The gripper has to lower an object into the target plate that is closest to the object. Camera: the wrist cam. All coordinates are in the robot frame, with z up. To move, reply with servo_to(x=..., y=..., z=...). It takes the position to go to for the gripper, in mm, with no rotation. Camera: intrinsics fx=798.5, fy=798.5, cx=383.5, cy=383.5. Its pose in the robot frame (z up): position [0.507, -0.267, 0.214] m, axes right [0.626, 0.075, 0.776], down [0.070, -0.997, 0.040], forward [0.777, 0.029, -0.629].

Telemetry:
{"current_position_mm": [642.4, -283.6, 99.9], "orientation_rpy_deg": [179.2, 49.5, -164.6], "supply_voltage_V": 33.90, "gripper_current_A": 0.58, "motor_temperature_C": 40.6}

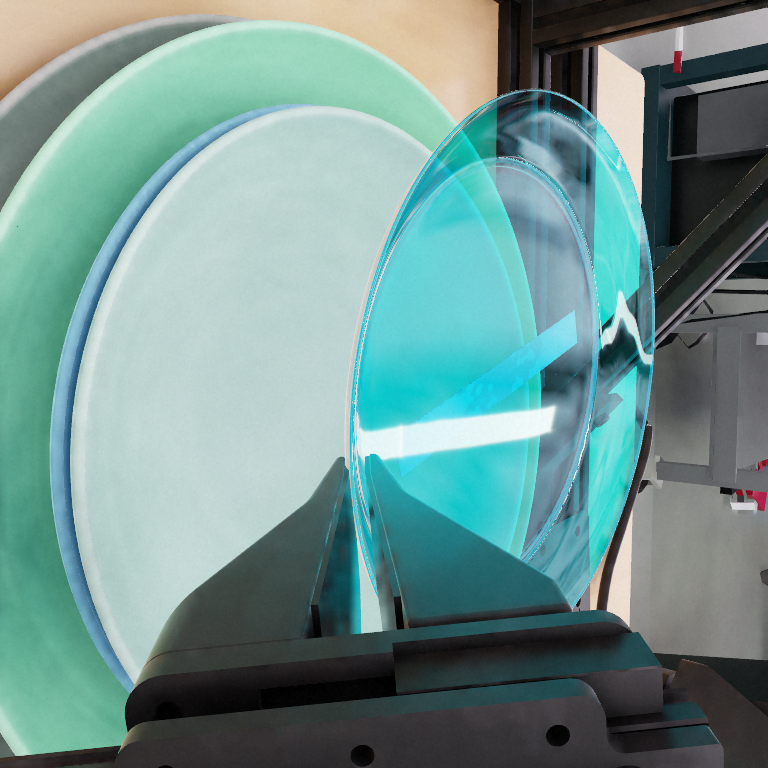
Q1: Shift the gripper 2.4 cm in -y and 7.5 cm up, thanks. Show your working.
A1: Now at [642.4, -283.6, 99.9]
Move by [0.0, -24.0, 75.0]
x: 642.4 + 0.0 = 642.4
y: -283.6 - 24.0 = -307.6
z: 99.9 + 75.0 = 174.9
Answer: servo_to(x=642.4, y=-307.6, z=174.9)
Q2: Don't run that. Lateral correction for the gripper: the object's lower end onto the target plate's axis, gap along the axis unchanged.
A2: servo_to(x=636.0, y=-301.3, z=99.9)
